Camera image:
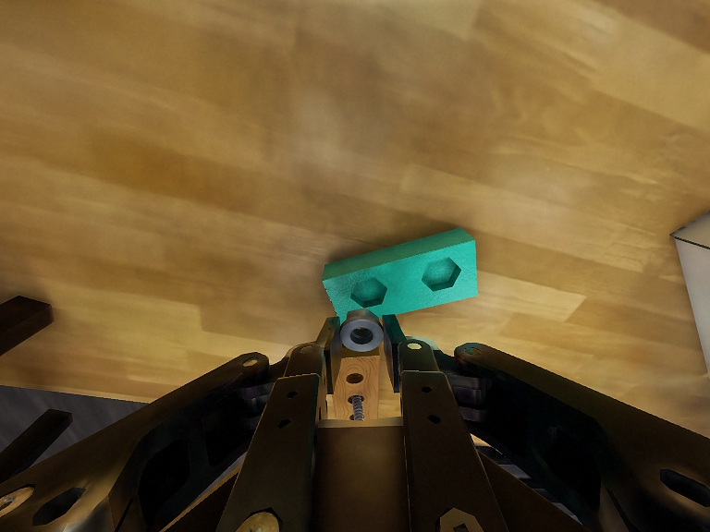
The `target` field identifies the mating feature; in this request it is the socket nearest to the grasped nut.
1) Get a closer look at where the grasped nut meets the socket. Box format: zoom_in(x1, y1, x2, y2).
zoom_in(320, 260, 440, 380)
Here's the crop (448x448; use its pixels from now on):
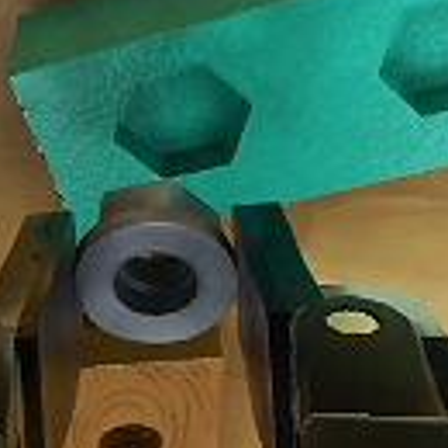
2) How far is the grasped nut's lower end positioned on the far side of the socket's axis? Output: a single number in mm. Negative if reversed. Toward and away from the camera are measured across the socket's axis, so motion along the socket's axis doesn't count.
6.6
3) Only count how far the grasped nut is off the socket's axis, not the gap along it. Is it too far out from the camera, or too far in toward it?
Too far out from the camera, 6.6 mm.
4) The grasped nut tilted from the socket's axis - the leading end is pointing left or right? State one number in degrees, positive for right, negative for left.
1
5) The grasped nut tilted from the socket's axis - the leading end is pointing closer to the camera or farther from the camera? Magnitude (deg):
Farther, 1 degree
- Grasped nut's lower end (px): (153, 228)
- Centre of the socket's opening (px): (181, 122)
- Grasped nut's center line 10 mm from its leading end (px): (155, 275)
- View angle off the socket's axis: 36 degrees
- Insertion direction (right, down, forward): [-0.02, -0.49, 0.87]
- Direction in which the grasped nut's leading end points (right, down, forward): [0.00, -0.48, 0.88]
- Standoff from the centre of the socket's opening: 17.6 mm
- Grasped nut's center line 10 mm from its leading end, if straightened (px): (156, 276)
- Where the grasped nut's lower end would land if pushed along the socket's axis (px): (149, 156)
